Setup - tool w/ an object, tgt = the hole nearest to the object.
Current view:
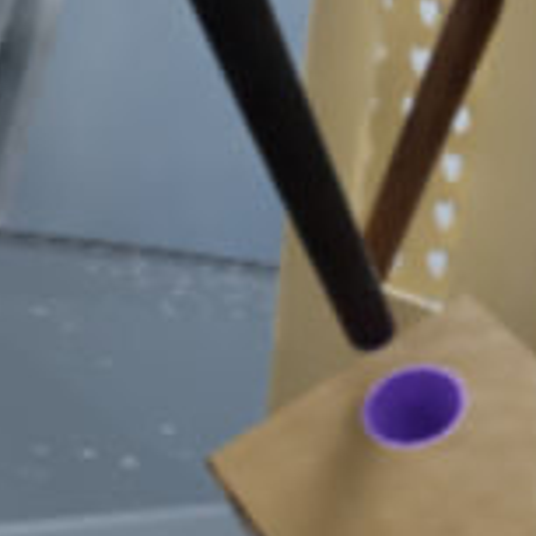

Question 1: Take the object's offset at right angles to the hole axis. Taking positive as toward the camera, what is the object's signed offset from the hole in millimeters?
-4.7 mm
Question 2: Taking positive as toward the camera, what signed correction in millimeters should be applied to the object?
+4.7 mm
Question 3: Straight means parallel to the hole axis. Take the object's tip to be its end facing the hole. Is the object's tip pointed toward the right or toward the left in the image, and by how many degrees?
Toward the right, 4°
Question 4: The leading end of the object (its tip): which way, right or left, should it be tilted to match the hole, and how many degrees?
Left, 4°
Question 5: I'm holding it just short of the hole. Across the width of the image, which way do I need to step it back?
To the right.
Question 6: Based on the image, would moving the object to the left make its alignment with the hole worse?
Yes
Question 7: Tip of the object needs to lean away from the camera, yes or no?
Yes
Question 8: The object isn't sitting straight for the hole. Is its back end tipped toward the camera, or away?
Away
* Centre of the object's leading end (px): [375, 339]
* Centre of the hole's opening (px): [414, 405]
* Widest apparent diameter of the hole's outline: 96 px
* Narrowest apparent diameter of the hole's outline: 71 px
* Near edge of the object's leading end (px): [380, 354]
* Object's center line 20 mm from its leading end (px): [273, 103]
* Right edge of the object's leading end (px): [399, 330]
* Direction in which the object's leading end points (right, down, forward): [0.24, 0.67, 0.70]
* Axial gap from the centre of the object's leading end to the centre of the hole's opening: 2.7 mm
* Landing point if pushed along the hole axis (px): [384, 365]
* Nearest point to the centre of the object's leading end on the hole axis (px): [406, 380]
